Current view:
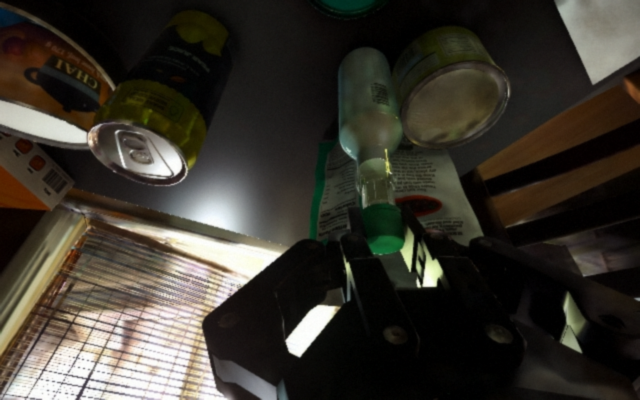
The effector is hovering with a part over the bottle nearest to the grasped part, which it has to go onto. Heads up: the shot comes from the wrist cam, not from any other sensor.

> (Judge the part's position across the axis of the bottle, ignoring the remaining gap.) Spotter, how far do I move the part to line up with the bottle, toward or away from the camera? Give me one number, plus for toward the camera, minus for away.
-6.9 mm
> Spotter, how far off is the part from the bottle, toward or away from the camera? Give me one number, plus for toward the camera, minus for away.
+6.9 mm
